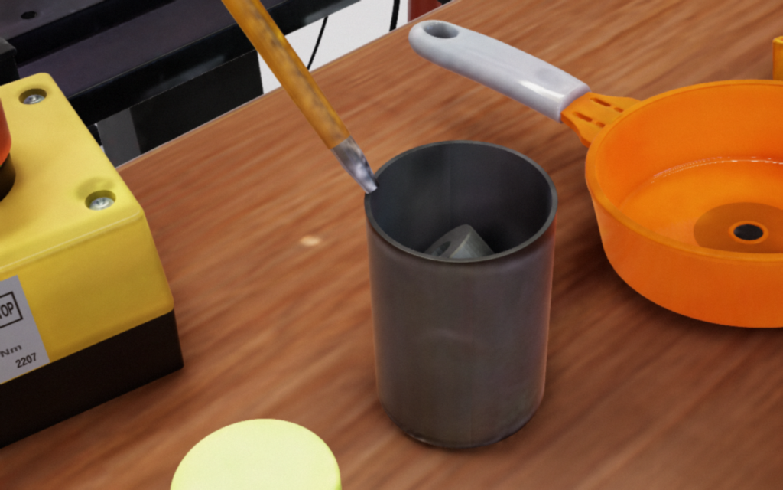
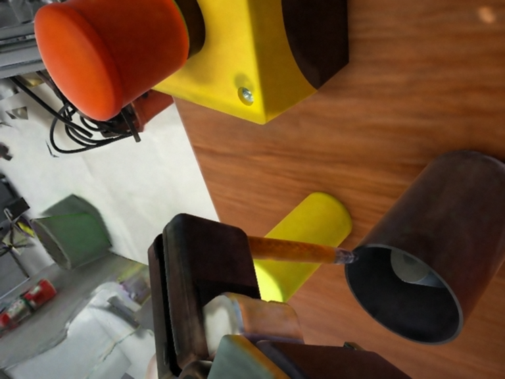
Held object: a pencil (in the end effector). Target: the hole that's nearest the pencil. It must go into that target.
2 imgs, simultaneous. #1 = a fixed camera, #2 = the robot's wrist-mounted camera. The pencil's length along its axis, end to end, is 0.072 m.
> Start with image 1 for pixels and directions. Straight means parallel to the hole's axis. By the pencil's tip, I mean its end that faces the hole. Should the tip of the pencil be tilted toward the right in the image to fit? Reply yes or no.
yes

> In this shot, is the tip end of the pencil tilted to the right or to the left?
It's tilted to the left.

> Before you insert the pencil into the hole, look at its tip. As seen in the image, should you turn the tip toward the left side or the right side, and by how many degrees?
The right side, 7 degrees

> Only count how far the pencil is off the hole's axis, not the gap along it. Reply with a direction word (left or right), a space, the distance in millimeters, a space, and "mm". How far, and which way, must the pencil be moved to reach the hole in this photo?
right 1.8 mm

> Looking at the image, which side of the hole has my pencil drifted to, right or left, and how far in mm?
Left, 1.8 mm

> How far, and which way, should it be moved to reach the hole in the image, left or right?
1.8 mm right

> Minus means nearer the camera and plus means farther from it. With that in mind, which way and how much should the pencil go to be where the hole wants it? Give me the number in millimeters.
+6.1 mm

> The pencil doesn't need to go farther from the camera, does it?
Yes, it does.

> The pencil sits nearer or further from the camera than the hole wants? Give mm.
Nearer, 6.1 mm.
